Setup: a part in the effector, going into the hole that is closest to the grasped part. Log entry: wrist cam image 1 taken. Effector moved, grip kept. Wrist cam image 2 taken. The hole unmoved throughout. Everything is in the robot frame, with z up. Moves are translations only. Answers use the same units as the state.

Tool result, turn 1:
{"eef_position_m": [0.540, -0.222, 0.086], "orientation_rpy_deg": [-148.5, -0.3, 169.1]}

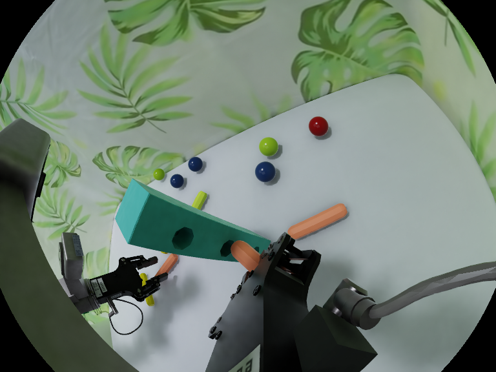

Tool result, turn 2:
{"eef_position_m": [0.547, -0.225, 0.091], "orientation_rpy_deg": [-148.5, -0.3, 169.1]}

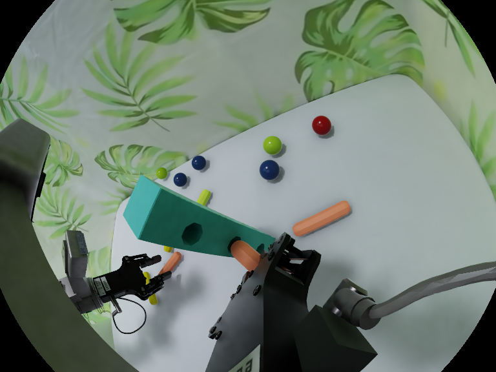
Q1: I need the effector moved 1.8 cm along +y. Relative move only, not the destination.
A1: [0.000, 0.018, 0.000]
